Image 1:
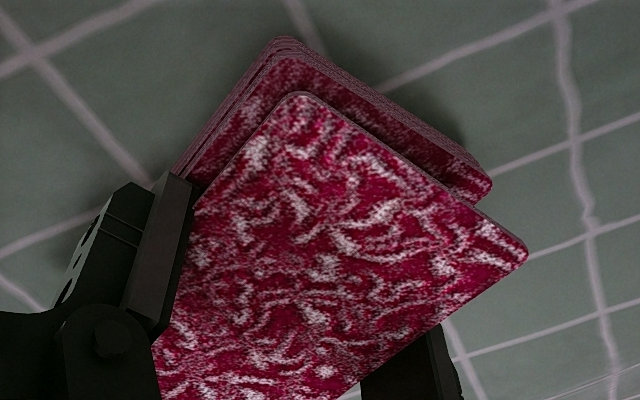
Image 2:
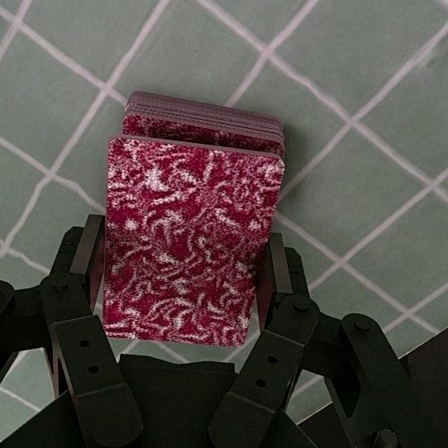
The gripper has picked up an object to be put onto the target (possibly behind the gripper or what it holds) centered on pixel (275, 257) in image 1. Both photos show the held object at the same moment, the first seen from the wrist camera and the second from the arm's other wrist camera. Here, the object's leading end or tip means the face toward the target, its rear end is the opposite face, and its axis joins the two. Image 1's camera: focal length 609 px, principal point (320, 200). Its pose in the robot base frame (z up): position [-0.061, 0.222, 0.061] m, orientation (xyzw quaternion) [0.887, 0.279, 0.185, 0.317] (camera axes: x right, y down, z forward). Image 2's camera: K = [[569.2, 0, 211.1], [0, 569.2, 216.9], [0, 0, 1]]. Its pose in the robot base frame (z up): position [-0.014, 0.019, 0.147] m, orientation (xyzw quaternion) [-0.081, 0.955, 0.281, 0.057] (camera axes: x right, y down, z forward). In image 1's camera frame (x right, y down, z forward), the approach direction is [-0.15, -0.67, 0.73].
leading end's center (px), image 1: (281, 304)
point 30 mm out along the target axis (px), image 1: (290, 372)
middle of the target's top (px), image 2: (191, 229)
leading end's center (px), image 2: (184, 249)
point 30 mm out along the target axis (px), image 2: (175, 277)
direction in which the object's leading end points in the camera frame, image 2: [0.00, -0.54, 0.84]
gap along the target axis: 13.4 mm
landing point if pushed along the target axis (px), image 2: (190, 229)
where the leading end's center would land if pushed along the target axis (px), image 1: (275, 258)

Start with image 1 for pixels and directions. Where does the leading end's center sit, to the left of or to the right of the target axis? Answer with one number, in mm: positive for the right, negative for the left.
0.1

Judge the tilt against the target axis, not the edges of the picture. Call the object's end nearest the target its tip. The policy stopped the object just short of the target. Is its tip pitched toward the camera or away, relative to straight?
Its tip is pitched away from the camera.

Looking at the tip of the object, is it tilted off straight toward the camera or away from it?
Away
